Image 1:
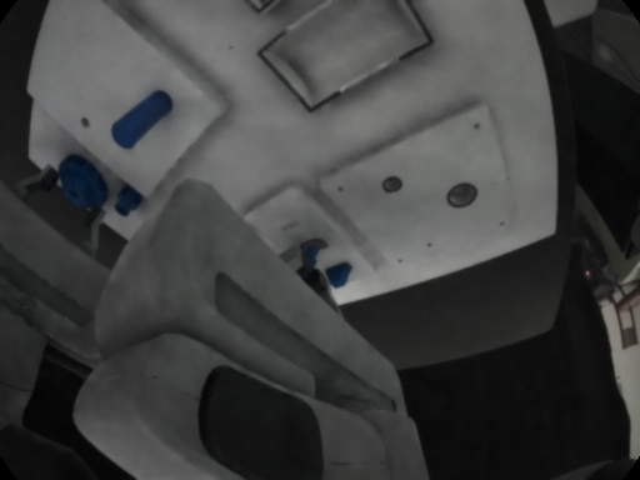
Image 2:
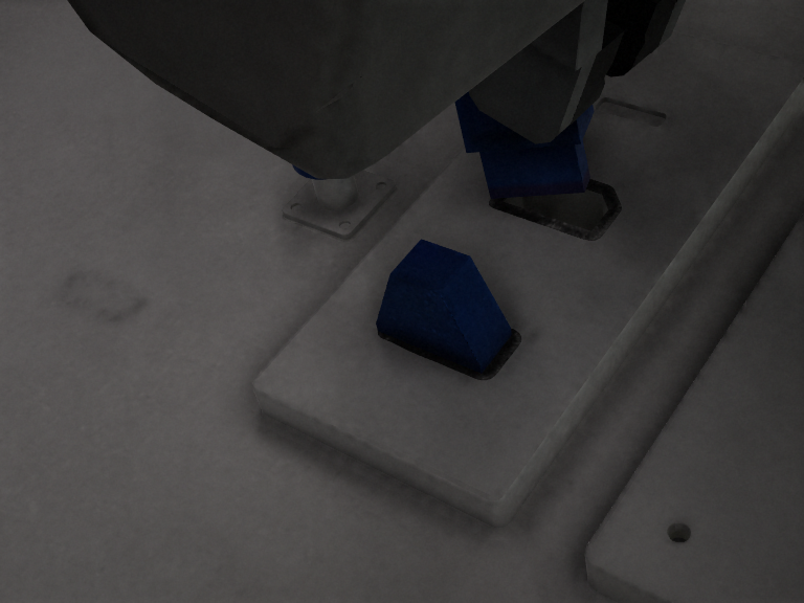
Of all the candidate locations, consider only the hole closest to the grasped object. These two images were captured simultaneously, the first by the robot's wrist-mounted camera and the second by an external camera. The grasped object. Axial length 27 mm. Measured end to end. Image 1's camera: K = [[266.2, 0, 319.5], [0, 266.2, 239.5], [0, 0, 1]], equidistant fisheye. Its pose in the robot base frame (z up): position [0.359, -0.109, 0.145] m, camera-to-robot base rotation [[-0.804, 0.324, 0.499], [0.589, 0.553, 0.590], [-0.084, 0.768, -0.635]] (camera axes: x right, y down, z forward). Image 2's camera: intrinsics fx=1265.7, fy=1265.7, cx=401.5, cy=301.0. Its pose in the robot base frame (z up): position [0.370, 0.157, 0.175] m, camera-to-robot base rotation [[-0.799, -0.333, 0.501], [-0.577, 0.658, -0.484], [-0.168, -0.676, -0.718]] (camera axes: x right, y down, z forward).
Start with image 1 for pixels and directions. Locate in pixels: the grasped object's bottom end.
(309, 250)
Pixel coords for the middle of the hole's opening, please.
(313, 246)
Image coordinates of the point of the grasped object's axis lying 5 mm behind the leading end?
(307, 255)
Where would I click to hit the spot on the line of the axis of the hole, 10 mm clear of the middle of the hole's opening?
(311, 256)
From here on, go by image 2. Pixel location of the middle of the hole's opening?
(559, 199)
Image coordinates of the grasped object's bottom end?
(541, 185)
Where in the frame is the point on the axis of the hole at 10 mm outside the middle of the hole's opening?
(555, 158)
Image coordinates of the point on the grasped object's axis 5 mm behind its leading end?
(536, 161)
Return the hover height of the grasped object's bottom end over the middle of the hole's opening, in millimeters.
2.6 mm
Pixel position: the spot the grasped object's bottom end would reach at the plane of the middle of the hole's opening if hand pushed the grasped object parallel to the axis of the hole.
(543, 195)
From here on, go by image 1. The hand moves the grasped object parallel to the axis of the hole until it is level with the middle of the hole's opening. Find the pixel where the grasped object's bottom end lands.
(310, 247)
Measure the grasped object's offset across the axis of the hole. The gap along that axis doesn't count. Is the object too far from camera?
Yes
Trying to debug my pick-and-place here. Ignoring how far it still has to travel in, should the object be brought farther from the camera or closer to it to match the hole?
Closer
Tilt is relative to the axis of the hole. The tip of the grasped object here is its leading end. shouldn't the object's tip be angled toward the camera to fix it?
no
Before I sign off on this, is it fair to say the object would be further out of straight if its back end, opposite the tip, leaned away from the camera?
Yes
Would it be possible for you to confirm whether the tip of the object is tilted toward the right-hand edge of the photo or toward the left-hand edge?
It is tilted toward the right-hand edge.
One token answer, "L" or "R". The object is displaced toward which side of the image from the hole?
L
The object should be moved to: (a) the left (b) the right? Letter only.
b
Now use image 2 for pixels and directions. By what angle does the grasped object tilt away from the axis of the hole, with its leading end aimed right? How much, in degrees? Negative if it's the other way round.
+4
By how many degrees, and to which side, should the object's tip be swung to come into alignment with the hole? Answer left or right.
4 degrees, left
